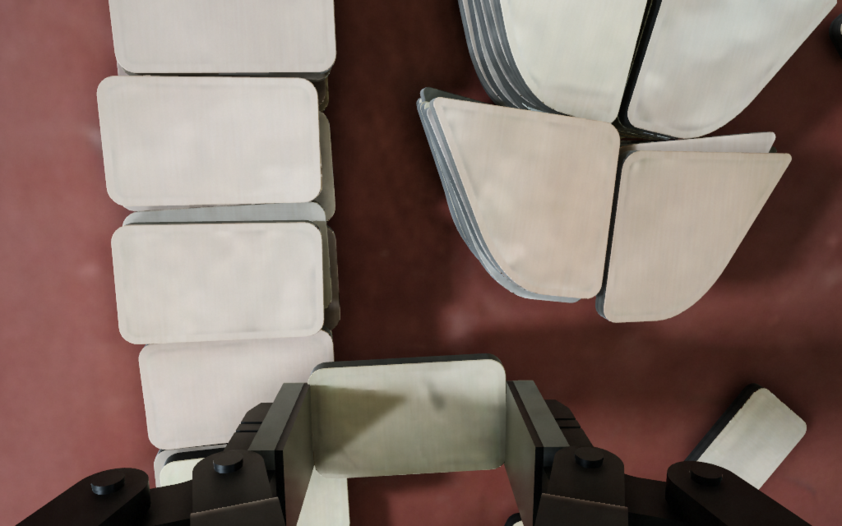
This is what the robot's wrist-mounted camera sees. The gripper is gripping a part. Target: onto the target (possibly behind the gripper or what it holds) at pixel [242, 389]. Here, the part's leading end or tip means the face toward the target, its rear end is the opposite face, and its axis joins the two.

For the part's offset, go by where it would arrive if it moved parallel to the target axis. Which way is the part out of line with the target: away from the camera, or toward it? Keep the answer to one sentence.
It is out of line away from the camera.
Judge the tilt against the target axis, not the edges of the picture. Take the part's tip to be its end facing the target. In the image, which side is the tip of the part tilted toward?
Right
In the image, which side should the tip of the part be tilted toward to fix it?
Left
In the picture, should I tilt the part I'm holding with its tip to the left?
Yes
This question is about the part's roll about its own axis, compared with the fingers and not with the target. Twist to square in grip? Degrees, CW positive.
+3°
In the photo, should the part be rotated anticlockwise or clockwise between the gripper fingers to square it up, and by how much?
It should be rotated 3° clockwise between the fingers.
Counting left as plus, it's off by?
-41 mm
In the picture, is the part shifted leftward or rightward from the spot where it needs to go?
It's shifted rightward.
